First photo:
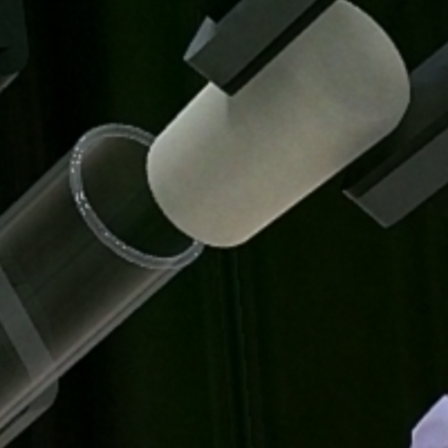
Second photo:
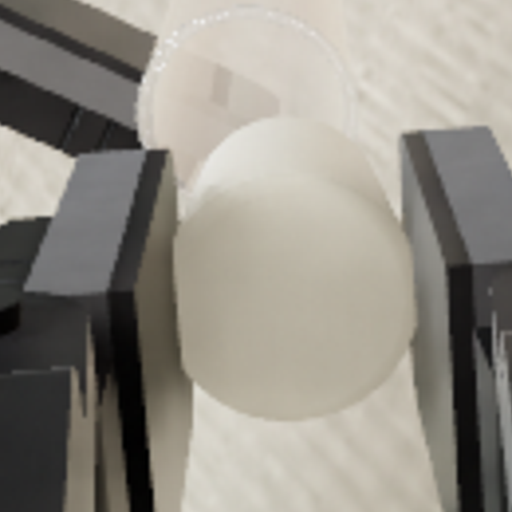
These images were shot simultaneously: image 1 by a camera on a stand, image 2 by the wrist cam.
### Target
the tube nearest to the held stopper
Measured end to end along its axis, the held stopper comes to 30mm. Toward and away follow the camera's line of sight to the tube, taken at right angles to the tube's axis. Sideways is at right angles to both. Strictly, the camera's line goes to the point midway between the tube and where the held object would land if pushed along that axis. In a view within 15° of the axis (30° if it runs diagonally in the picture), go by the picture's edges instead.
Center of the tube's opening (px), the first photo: (142, 193)
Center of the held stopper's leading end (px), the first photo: (198, 192)
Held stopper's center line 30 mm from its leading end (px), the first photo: (348, 58)
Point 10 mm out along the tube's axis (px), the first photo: (188, 152)
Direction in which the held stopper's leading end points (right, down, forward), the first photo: [-0.57, 0.50, 0.66]
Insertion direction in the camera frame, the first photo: [-0.55, 0.49, 0.67]
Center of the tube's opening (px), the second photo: (248, 115)
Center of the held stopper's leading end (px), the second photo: (288, 204)
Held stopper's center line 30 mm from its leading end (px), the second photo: (291, 302)
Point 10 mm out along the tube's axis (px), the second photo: (246, 140)
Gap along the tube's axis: 11 mm
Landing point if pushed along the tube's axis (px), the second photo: (288, 173)
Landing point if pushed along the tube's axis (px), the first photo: (147, 238)

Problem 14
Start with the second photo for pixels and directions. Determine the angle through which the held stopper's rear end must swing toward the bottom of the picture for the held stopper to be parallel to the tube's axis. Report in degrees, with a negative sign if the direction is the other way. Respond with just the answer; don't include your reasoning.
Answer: 1

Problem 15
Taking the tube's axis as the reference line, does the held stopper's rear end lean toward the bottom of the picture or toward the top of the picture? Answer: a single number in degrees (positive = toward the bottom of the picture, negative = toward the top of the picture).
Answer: -1

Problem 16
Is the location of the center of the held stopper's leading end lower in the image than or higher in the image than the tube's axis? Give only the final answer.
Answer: Lower

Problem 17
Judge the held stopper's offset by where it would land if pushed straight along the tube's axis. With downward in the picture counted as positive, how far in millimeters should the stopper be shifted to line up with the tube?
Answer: -6 mm
